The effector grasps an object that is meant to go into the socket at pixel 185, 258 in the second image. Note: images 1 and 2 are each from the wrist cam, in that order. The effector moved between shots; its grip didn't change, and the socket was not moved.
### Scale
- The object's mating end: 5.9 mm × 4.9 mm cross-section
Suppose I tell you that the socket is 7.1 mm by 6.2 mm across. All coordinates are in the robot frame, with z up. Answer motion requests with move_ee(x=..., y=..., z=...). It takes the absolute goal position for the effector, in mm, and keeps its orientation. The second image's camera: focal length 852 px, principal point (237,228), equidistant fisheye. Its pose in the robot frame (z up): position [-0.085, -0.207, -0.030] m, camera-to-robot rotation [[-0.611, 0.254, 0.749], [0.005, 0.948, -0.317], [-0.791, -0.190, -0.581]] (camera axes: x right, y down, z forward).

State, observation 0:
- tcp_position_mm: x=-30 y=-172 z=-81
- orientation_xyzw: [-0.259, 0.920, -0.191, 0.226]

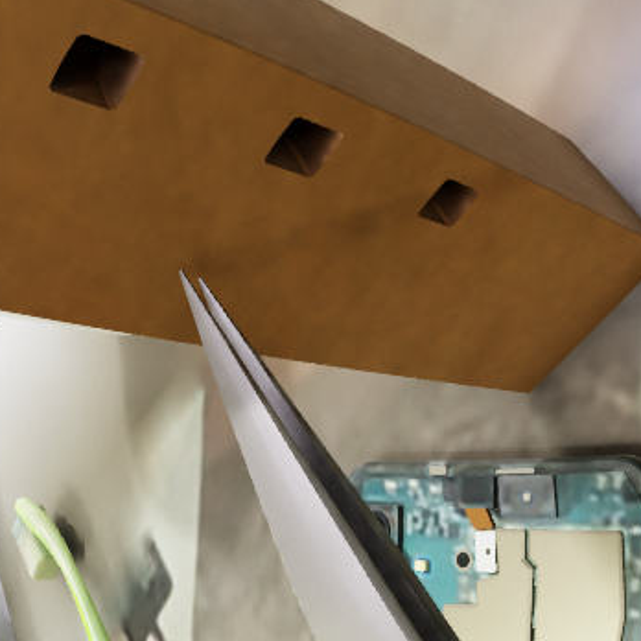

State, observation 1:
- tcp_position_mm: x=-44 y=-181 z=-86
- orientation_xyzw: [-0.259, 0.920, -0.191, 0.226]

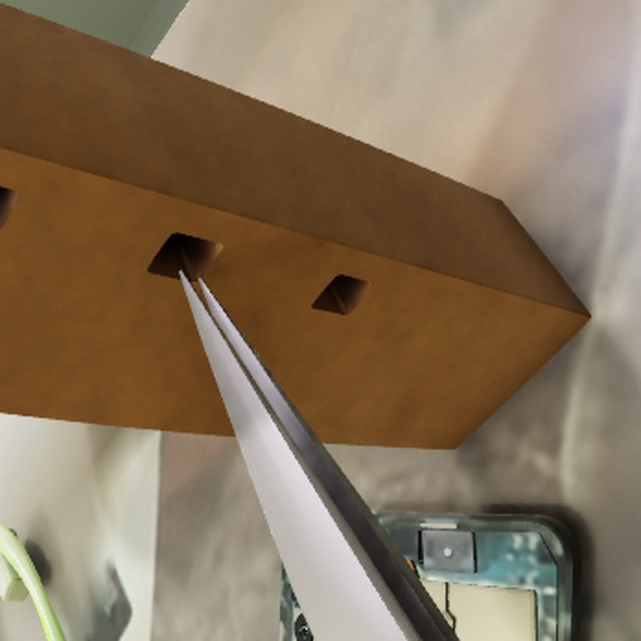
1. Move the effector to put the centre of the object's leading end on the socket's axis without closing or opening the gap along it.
move_ee(x=-46, y=-182, z=-84)
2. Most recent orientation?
[-0.259, 0.920, -0.191, 0.226]
